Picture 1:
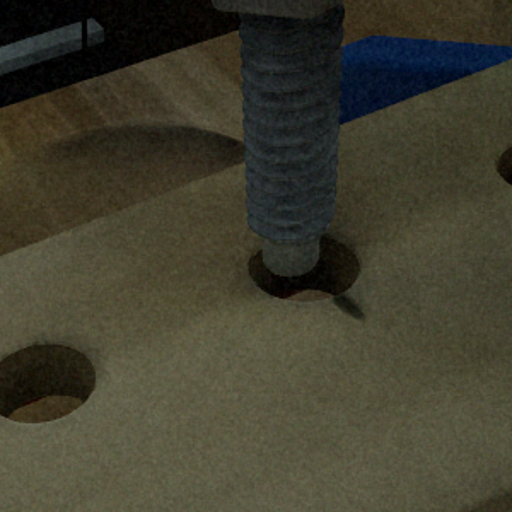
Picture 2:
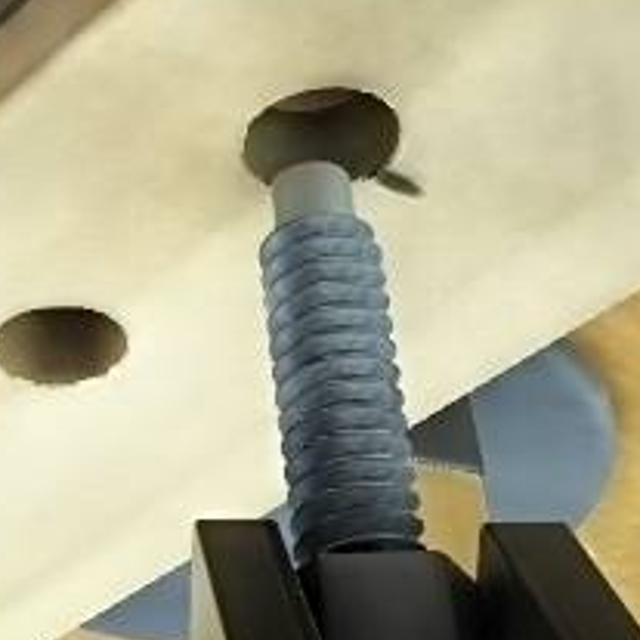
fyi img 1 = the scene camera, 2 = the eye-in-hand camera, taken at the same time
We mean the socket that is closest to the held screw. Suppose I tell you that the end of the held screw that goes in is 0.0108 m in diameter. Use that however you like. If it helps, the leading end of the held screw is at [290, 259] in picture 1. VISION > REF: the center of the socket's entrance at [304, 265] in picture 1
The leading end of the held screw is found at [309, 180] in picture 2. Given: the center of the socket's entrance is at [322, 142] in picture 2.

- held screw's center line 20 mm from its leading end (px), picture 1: [290, 136]
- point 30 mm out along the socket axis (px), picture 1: [313, 61]
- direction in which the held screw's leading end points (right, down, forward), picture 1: [0.19, 0.61, 0.77]
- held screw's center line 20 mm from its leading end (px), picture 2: [335, 369]
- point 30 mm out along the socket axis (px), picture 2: [364, 414]
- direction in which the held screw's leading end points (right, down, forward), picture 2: [-0.03, -0.85, 0.52]
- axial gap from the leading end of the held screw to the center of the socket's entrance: 2.6 mm
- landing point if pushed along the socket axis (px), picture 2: [306, 159]
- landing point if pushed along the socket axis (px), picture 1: [290, 274]

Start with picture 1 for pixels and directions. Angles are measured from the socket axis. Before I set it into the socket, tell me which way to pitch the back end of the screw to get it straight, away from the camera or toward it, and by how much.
Away from the camera by 5°

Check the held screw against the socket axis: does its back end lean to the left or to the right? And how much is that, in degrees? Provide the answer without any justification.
1° left

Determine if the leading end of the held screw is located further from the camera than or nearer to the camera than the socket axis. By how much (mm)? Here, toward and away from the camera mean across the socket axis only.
1.9 mm nearer

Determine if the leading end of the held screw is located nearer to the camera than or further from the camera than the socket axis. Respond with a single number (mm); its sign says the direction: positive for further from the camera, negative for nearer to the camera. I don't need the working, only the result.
-1.9
